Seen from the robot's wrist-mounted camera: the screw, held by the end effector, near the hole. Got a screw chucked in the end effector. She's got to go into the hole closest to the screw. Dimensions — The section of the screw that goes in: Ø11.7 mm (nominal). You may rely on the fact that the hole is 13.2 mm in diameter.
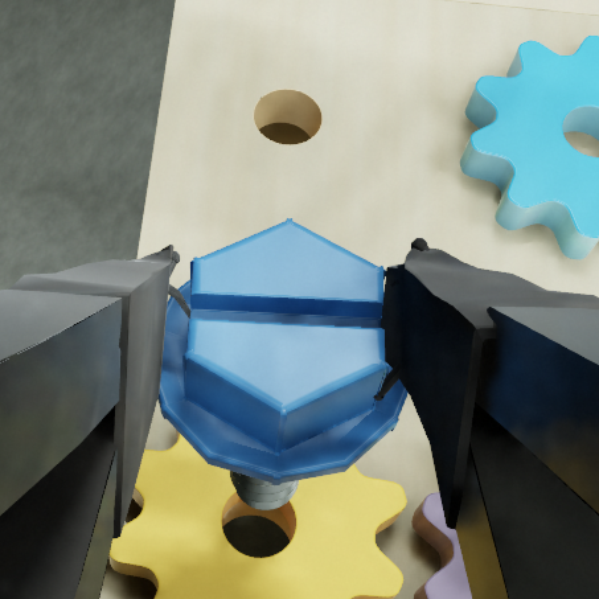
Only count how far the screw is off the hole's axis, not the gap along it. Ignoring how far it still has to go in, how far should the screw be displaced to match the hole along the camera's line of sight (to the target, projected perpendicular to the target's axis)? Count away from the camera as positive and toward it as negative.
-3 mm
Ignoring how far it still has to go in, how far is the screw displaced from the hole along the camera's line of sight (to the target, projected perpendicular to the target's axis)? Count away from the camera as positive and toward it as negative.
+3 mm
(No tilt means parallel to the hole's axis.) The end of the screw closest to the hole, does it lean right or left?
It leans right.
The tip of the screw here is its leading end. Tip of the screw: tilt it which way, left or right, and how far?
3° to the left
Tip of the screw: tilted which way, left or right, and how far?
3° to the right
